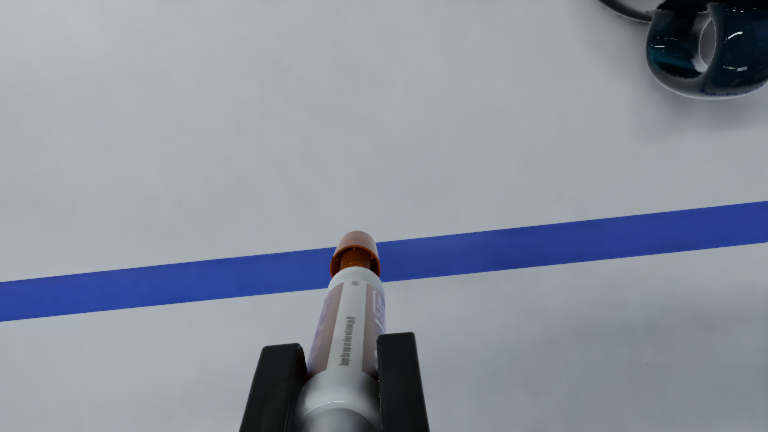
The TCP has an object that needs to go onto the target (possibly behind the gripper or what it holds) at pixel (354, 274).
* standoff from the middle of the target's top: 25.2 mm
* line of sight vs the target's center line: 21.6°
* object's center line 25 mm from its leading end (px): (353, 318)
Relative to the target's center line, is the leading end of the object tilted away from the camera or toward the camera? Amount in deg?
8.1° away
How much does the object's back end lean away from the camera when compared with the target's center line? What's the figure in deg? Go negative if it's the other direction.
-8.1
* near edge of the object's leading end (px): (359, 266)
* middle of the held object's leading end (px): (355, 293)
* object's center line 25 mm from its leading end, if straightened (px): (351, 330)
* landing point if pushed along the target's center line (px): (359, 265)
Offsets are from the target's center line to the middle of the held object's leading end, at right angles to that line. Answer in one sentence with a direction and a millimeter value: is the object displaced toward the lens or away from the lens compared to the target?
It is displaced 3.8 mm toward the lens.
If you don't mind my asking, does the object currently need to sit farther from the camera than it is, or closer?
farther
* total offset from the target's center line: 3.9 mm
